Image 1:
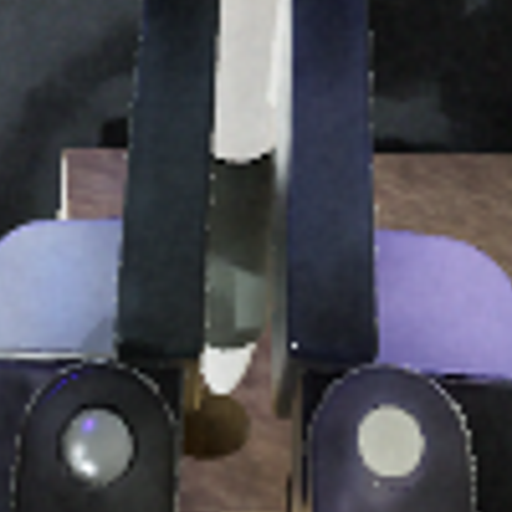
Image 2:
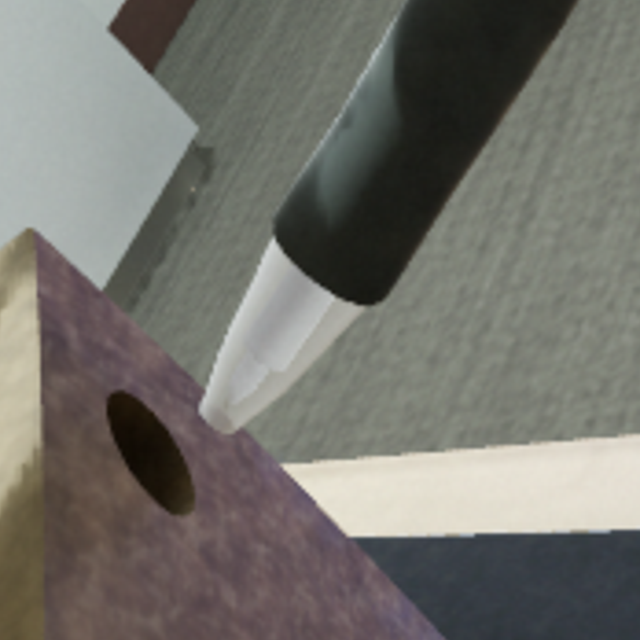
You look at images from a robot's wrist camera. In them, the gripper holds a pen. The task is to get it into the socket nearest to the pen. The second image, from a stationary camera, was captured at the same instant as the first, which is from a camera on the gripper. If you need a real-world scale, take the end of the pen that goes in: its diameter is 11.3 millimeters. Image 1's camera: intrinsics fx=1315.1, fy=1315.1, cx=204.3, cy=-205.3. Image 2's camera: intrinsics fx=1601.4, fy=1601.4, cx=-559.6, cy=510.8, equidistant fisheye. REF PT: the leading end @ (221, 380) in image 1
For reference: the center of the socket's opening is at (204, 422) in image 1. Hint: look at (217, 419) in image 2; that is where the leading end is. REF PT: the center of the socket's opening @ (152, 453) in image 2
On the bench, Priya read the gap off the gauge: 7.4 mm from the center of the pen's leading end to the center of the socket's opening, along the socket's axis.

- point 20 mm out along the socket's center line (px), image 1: (217, 302)
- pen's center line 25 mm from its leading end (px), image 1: (229, 278)
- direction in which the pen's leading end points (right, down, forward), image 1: [-0.03, 0.78, 0.62]
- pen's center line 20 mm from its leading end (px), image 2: (344, 234)
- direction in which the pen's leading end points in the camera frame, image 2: [-0.27, 0.69, 0.67]
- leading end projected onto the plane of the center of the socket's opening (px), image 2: (150, 463)
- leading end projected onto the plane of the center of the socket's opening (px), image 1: (216, 424)

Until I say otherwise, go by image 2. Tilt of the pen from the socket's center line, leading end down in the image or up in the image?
down

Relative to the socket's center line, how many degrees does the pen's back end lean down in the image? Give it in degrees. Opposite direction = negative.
-19

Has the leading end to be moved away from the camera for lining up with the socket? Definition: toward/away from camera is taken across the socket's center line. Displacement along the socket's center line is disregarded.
yes

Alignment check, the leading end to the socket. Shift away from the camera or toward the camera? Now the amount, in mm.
1 mm away

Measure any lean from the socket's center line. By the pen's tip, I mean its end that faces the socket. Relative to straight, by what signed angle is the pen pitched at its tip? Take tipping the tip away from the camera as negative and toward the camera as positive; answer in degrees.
-7°
